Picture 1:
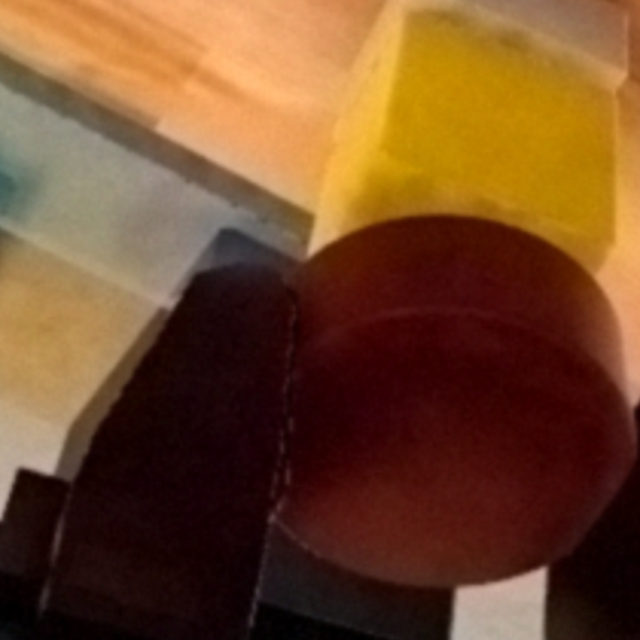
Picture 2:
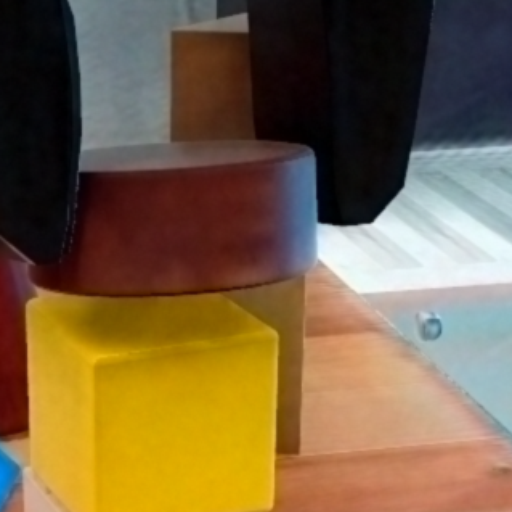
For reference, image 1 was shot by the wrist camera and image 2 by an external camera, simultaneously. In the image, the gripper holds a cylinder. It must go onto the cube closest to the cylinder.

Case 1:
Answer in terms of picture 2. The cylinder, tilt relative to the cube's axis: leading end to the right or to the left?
right
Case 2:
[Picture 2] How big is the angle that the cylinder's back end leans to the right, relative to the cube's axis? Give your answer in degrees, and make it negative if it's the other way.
-3
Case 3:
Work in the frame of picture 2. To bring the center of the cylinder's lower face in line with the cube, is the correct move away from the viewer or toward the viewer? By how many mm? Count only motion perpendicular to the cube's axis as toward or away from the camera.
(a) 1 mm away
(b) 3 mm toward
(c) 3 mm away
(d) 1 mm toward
c
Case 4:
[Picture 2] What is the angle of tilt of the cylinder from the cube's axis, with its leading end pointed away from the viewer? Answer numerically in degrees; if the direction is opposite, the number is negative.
-9
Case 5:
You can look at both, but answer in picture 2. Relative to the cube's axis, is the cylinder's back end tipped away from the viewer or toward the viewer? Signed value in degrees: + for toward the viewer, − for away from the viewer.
-9
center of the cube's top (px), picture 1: [449, 285]
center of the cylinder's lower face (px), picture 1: [442, 360]
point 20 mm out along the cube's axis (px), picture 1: [432, 423]
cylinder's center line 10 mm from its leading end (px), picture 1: [440, 421]
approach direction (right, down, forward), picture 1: [0.11, -0.75, 0.65]
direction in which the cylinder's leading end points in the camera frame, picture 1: [0.04, -0.65, 0.76]
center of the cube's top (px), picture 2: [148, 313]
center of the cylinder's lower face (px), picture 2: [172, 273]
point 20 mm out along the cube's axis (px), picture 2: [148, 176]
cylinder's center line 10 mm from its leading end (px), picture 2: [168, 202]
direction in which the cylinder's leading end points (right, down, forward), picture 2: [0.06, 0.97, 0.25]
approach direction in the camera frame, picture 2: [0.01, 0.92, 0.40]
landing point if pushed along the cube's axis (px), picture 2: [171, 320]
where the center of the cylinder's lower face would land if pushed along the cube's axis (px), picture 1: [448, 314]
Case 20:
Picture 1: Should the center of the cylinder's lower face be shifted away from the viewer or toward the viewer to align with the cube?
toward
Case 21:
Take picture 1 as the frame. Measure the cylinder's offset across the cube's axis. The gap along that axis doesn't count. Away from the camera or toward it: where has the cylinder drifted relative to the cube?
Away from it
